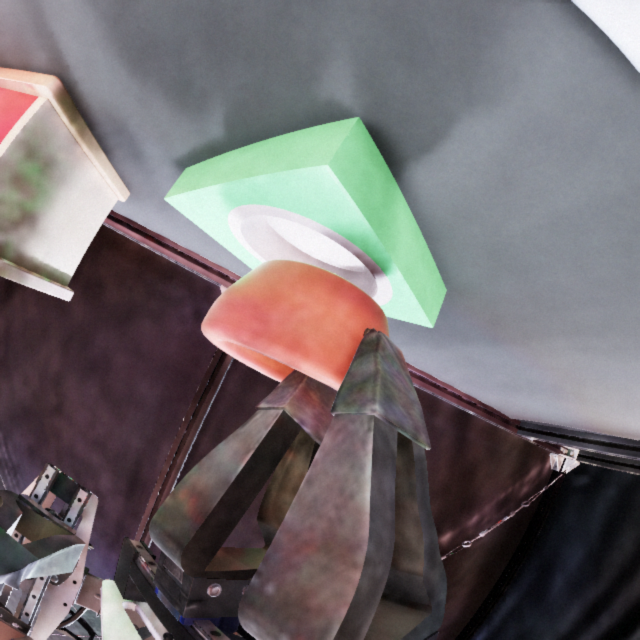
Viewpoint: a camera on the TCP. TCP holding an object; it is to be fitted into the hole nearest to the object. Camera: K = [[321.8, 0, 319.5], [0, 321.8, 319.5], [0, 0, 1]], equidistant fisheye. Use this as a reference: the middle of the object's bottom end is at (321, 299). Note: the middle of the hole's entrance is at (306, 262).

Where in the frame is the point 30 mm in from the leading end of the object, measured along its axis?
(288, 371)
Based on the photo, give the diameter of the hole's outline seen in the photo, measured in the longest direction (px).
152 px
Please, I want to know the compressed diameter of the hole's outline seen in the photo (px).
52 px
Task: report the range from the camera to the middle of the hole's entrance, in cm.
15.4 cm
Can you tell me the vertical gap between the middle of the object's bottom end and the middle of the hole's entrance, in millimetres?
19.9 mm
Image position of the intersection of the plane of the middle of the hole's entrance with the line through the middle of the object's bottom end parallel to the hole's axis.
(343, 256)
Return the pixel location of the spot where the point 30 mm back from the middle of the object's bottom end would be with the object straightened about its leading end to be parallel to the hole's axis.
(286, 371)
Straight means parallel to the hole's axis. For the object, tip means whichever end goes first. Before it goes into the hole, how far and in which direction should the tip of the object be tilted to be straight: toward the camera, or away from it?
7° toward the camera
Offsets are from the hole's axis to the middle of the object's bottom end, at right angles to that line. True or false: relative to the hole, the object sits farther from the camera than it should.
False
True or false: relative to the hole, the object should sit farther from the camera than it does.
True
